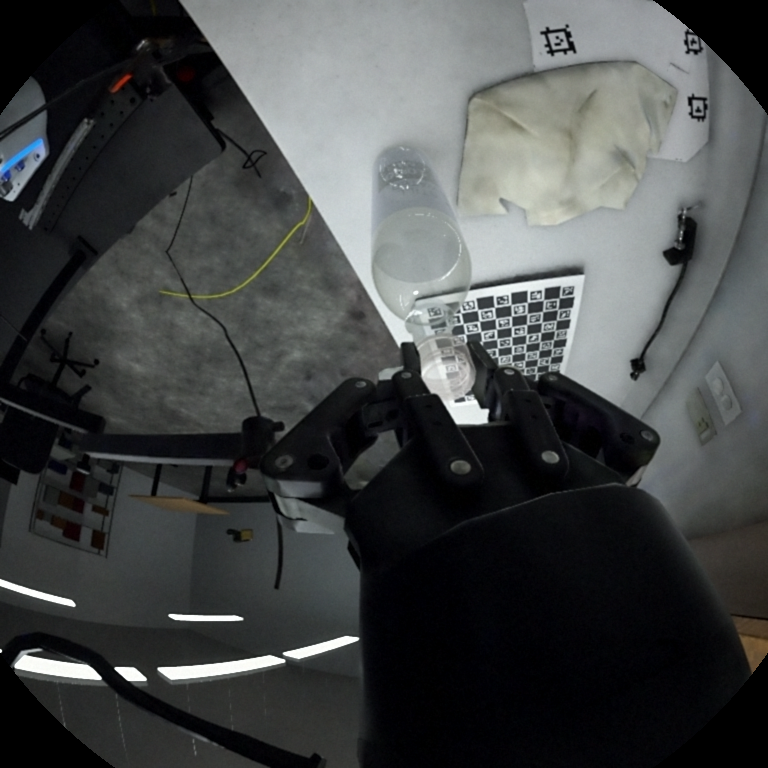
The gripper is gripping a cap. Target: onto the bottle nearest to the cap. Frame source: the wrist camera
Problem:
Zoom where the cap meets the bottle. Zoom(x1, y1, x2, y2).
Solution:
zoom(340, 260, 520, 440)
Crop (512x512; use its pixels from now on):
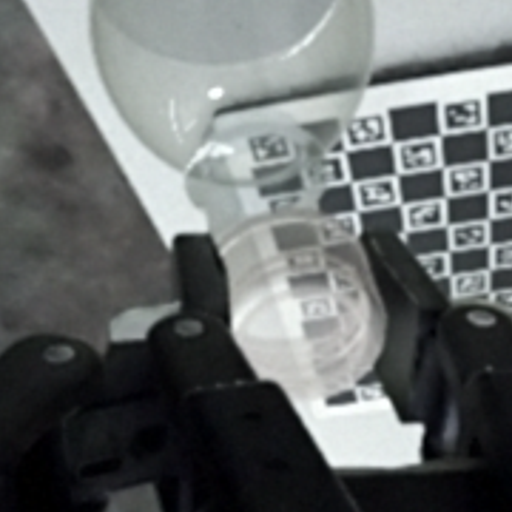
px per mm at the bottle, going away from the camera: 3.2
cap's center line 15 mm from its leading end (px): [299, 328]
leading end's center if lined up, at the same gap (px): [274, 297]
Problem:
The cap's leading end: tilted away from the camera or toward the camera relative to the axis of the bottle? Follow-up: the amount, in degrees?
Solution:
away, 15°
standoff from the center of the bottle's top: 29.6 mm
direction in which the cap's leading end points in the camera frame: [-0.02, -0.67, 0.74]
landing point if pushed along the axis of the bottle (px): [267, 162]
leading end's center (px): [285, 276]
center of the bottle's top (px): [258, 184]
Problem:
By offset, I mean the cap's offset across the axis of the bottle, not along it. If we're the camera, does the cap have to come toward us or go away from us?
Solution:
away from us
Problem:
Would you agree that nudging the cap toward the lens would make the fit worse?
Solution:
Yes
